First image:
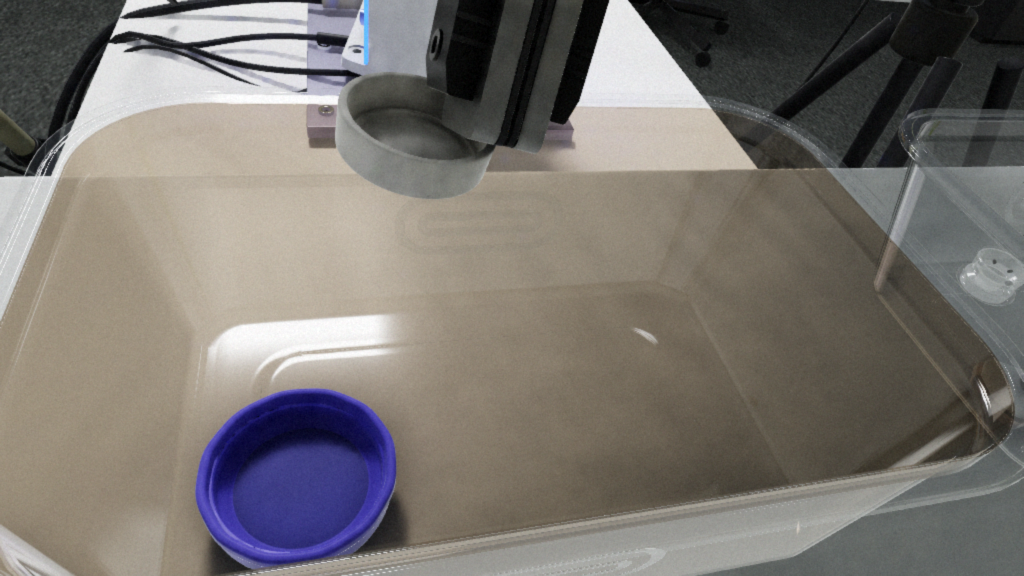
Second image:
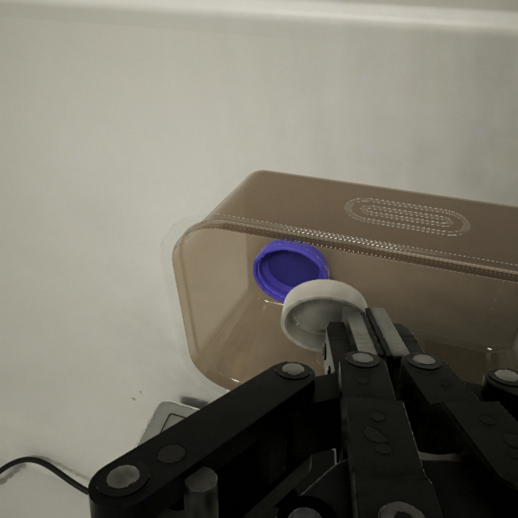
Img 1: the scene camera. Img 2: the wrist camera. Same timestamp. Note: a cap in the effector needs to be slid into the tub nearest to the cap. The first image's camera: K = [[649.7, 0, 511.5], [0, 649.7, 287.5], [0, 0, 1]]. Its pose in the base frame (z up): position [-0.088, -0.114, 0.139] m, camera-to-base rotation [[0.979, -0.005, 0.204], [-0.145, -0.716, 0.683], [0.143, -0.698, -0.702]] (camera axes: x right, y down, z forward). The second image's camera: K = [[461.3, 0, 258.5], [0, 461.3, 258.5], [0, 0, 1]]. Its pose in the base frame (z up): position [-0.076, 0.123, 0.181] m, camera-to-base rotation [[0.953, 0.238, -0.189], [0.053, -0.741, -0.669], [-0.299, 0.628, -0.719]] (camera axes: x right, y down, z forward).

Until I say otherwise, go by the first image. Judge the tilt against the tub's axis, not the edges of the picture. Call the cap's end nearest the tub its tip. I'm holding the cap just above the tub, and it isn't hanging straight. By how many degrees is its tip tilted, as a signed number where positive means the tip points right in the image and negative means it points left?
-10°
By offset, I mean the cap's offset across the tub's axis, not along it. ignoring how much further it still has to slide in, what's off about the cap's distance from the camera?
it's too far
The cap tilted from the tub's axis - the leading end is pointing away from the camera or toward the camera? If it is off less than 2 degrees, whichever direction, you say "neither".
neither
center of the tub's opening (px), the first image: [526, 248]
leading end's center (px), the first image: [411, 151]
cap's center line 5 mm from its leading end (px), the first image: [417, 130]
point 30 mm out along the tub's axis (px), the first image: [557, 103]
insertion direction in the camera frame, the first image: [-0.14, 0.70, 0.70]
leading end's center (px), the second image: [324, 308]
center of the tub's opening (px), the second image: [366, 357]
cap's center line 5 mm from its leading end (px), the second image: [324, 318]
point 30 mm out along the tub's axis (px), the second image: [355, 423]
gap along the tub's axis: 3.3 mm
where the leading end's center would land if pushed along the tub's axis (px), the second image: [326, 301]
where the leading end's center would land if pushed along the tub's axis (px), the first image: [411, 165]
